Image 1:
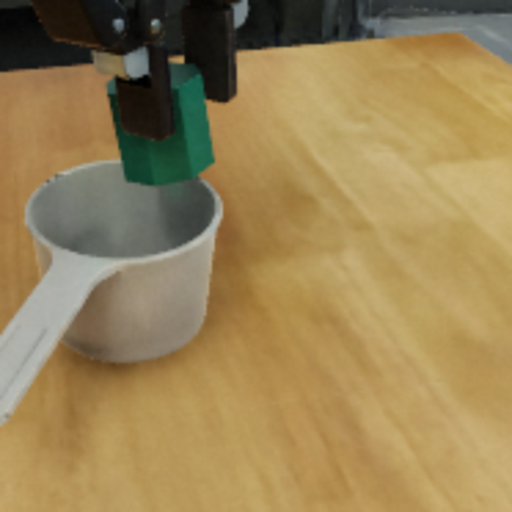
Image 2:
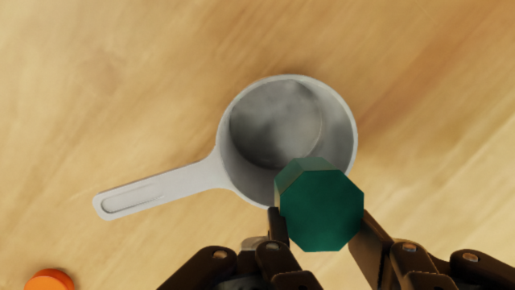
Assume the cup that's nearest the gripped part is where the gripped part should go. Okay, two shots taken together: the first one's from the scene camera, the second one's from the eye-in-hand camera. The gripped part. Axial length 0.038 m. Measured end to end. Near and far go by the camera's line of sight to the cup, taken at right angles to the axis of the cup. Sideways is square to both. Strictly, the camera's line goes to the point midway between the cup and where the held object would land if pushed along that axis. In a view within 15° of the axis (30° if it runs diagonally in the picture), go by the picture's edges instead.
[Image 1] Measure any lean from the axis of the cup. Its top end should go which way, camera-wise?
Toward the camera.
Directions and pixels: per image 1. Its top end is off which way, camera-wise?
Away from the camera.
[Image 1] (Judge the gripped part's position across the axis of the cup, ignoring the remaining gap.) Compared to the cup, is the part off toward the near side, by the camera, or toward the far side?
Toward the near side, 5.3 mm.
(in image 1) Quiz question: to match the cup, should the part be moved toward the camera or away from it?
Away from it
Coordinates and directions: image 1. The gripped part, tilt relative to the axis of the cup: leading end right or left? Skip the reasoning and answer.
right
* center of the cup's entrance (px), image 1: (123, 205)
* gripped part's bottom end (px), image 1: (168, 165)
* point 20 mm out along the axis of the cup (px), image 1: (121, 164)
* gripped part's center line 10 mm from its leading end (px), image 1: (164, 143)
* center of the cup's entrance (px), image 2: (287, 147)
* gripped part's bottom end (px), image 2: (307, 190)
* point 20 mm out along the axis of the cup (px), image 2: (292, 157)
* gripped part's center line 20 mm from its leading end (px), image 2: (314, 200)
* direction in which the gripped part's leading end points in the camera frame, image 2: [-0.02, -0.11, 0.99]
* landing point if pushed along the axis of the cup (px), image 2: (300, 175)
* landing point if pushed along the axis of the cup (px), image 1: (168, 210)
